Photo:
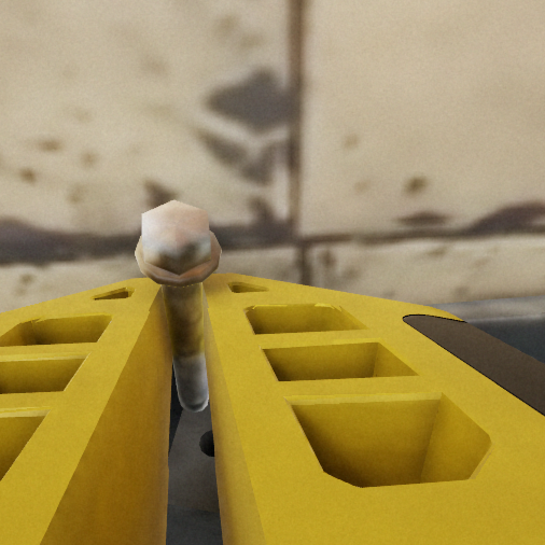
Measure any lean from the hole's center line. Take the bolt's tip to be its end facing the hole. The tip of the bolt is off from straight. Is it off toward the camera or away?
away
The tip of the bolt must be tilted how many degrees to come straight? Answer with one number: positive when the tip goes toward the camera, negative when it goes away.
+16°
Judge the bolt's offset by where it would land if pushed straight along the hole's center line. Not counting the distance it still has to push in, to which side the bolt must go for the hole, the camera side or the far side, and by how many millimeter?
To the camera side, 3.0 mm.
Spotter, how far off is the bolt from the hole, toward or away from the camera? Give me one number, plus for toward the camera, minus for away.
-3.0 mm
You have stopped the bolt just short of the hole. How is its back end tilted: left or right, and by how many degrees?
Right, 3°
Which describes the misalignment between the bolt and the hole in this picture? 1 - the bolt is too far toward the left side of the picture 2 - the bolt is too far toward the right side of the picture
1
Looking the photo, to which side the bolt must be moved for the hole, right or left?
Right
